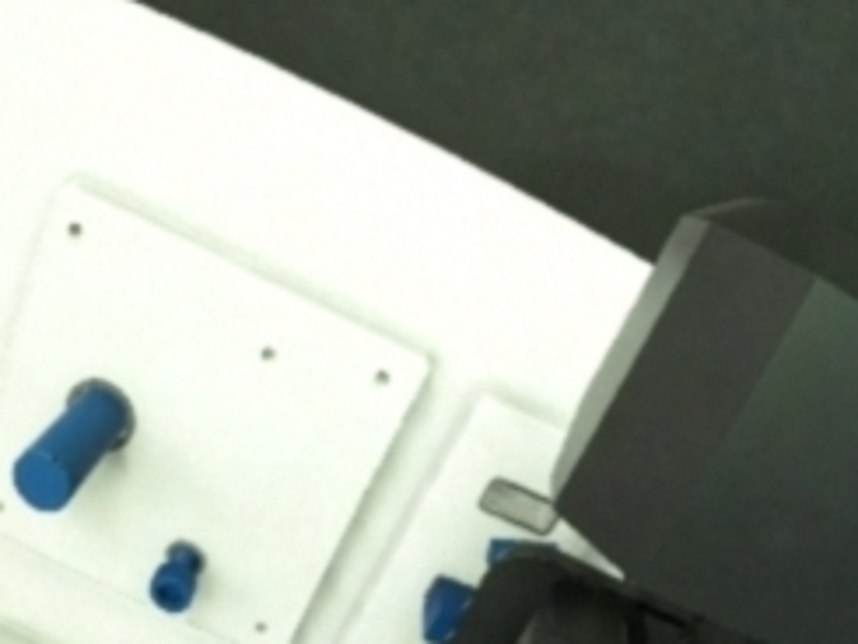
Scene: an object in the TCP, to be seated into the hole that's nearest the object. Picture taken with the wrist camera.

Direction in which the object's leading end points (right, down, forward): [-0.27, -0.38, 0.88]
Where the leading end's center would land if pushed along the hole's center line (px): (513, 514)
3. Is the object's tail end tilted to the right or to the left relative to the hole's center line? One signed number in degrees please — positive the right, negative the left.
8
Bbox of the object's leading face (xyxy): [485, 537, 556, 563]
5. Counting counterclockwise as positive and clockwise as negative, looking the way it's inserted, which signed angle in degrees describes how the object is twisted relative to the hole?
16°
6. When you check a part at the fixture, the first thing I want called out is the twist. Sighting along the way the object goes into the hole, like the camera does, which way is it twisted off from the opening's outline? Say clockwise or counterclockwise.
counterclockwise
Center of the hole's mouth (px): (521, 507)
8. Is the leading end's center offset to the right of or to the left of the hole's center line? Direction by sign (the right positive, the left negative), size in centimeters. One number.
-0.25
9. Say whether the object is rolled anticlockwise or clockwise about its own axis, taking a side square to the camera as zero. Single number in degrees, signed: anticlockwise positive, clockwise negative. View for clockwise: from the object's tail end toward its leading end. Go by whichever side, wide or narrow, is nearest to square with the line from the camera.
-33
